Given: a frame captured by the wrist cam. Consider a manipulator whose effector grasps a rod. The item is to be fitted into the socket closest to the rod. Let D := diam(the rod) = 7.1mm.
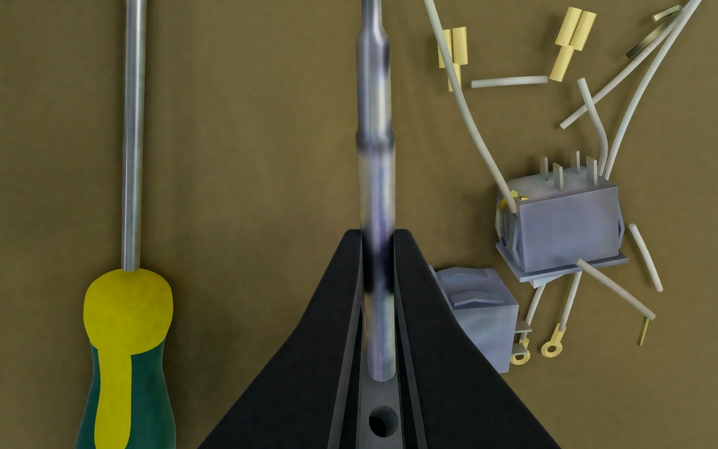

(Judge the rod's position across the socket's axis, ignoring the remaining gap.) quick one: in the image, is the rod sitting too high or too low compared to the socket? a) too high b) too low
a

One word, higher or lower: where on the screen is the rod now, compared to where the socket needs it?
higher

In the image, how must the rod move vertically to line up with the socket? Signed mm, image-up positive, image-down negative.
-10.2 mm

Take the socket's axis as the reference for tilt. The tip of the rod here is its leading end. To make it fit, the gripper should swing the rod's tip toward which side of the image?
Left

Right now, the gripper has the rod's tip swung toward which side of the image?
Right

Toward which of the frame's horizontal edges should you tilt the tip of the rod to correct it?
Toward the top edge

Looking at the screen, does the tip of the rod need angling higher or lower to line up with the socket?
Higher

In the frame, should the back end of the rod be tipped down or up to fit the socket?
down

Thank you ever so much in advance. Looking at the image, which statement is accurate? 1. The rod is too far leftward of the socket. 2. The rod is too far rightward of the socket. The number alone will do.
1

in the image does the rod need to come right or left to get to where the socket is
right
